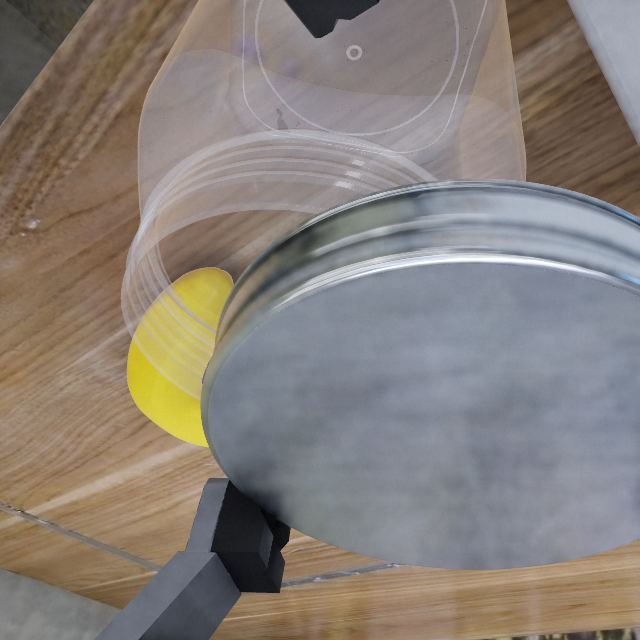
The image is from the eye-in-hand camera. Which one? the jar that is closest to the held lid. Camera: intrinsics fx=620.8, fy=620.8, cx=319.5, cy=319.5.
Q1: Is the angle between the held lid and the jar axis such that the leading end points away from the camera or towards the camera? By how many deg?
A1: 6° away

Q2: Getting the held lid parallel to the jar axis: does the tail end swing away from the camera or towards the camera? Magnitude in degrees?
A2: 6° away

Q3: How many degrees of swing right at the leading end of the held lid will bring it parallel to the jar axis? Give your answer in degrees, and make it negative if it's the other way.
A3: +1

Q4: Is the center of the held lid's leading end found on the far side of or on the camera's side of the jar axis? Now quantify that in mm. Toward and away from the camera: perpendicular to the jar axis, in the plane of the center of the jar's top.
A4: 13.4 mm to the camera's side

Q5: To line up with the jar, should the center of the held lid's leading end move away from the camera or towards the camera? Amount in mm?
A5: 13.4 mm away

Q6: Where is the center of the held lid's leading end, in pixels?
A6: [451, 384]

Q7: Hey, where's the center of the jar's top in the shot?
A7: [298, 344]

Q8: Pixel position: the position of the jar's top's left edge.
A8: [123, 327]

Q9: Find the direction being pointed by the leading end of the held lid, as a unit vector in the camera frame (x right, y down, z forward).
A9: [0.12, -0.70, 0.71]

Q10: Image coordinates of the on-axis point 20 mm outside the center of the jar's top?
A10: [283, 427]

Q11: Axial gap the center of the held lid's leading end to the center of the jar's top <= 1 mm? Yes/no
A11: no

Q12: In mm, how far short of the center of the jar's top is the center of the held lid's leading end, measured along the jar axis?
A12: 15.3 mm

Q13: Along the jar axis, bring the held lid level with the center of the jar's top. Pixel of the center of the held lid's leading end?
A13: [450, 318]
